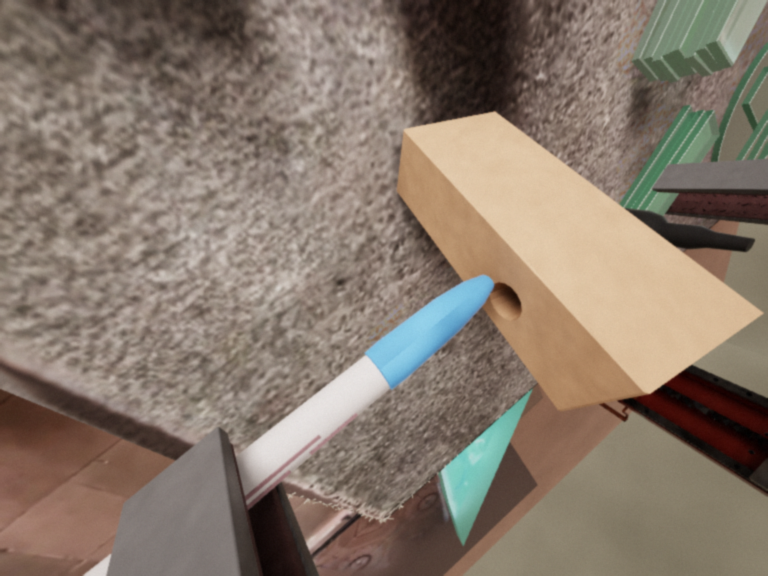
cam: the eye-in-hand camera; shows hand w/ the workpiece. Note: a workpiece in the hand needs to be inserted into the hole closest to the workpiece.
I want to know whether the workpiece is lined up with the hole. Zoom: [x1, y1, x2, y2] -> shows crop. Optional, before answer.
[340, 190, 540, 390]
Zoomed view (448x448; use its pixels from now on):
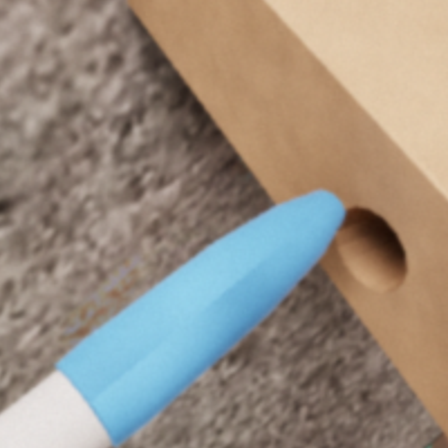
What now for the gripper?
Swing the workpiece's rear end 14° toward the top of the picture, pivoting on its leading end. Move the workpiece 8.8 mm toward the bottom of the picture and 3.8 mm further from the camera. Then slide it straight in.
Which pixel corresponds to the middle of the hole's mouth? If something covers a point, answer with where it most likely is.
(368, 249)
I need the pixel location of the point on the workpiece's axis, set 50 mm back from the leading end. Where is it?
(74, 414)
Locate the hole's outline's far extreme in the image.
(342, 259)
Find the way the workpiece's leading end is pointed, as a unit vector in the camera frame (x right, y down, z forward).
[0.78, -0.55, 0.31]
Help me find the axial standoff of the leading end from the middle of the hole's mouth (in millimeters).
4.6 mm
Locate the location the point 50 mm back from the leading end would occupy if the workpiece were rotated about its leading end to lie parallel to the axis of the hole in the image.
(27, 327)
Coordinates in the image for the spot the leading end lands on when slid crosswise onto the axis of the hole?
(345, 260)
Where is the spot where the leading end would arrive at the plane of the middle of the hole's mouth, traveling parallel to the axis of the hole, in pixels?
(357, 192)
